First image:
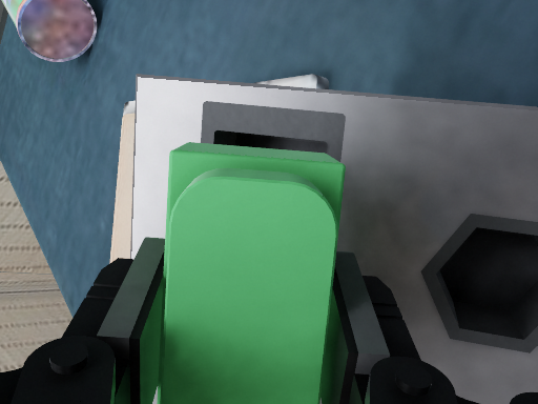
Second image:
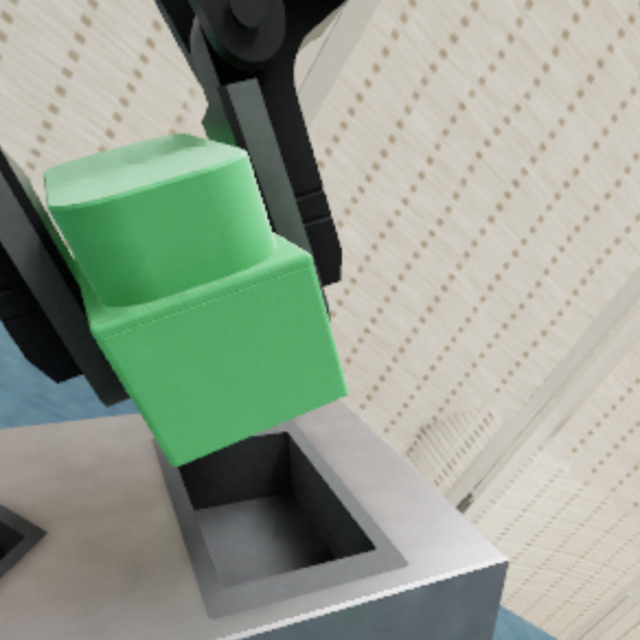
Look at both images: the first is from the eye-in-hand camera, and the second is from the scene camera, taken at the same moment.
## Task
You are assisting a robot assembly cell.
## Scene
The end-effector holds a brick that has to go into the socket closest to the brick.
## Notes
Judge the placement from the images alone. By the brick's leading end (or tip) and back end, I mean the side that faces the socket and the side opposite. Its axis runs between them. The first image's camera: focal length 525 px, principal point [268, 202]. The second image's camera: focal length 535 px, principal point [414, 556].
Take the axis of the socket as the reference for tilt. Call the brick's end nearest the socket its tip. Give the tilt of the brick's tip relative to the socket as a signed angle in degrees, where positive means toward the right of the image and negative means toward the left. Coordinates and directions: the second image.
+15°
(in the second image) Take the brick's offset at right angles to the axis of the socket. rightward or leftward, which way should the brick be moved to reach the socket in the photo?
rightward
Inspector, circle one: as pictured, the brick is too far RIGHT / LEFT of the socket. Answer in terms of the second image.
Left
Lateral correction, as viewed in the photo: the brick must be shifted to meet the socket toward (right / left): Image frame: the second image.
Right
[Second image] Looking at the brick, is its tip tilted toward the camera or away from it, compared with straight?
away
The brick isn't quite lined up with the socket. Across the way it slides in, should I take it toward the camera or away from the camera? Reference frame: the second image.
away
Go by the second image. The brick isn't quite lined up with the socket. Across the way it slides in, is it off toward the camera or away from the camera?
toward
